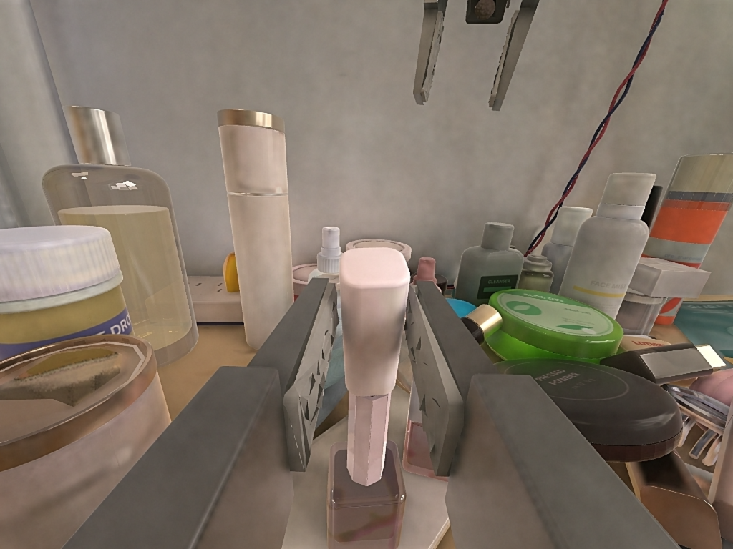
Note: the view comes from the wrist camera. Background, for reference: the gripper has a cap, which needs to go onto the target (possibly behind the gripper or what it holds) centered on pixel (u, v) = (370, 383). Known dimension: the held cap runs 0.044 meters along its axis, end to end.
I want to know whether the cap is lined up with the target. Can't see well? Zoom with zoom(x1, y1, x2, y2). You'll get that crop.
zoom(290, 200, 520, 430)
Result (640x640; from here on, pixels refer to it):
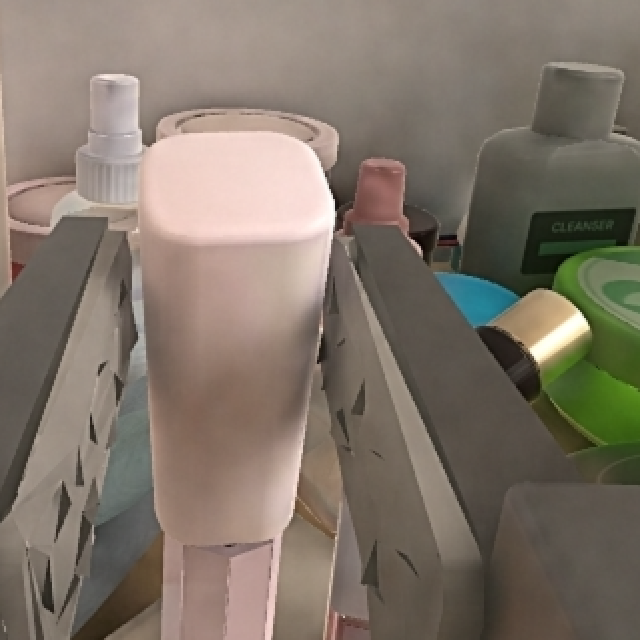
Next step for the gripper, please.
Tilt the cap's upper end 16.2° away from the viewer, pivoting on its leading end. Shift the cap 1 mm to the right. Then push it straight on.
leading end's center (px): [222, 480]
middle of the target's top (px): [225, 510]
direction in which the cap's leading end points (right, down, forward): [-0.01, 0.81, 0.59]
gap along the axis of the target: 4 mm
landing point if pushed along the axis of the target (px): [220, 508]
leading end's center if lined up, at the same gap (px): [226, 482]
